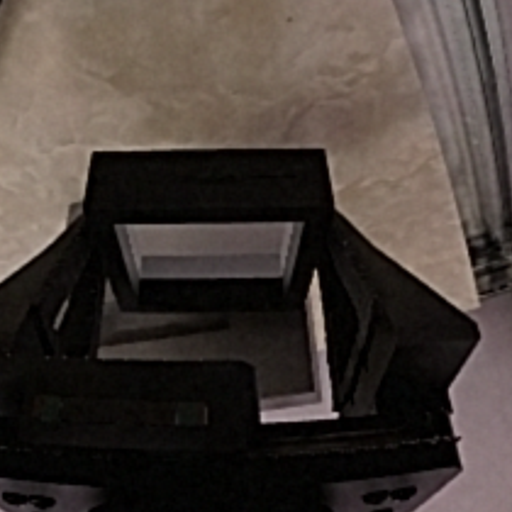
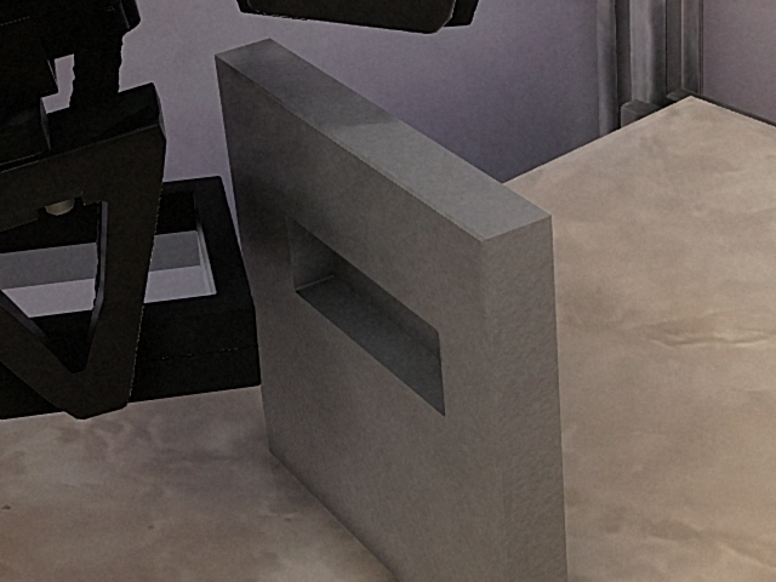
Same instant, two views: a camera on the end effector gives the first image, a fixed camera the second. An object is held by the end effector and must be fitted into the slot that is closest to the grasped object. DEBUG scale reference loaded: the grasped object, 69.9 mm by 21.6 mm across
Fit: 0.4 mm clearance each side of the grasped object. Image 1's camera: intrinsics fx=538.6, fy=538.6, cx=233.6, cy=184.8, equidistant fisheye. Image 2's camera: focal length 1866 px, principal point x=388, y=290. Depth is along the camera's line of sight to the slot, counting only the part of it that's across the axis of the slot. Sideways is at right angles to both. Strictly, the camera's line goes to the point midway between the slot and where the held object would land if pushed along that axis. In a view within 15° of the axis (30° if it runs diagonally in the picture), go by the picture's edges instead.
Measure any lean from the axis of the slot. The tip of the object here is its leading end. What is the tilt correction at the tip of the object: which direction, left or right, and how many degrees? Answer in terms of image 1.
Right, 14°
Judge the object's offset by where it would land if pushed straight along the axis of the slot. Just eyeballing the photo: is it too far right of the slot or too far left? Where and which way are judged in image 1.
It's too far right.
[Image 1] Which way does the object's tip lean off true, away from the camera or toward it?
Away
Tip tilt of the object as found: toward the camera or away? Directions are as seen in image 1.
As found, the tip is tilted 15° away from the camera.
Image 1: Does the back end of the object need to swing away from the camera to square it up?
Yes
